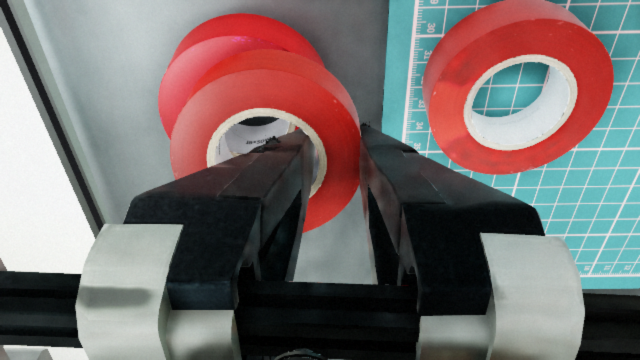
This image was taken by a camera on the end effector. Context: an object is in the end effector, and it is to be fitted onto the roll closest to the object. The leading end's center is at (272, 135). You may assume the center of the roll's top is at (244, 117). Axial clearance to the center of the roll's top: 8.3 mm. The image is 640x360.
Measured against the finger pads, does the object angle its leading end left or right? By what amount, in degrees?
Hard to tell from this view: probably between 36° left and 14° right. A closer look or another angle would help.
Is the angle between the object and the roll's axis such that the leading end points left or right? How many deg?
1° right
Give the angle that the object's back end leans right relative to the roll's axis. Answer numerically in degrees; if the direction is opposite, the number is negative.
-1
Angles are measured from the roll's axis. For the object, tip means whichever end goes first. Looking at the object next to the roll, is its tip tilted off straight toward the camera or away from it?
Its tip is tilted off away from the camera.
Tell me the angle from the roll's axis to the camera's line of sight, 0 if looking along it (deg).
34
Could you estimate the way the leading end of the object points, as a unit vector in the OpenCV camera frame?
[-0.01, -0.54, 0.84]
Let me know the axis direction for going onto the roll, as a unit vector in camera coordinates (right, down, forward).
[0.00, -0.64, 0.76]
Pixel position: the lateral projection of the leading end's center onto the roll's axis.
(241, 131)
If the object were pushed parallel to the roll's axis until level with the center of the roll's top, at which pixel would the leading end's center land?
(274, 121)
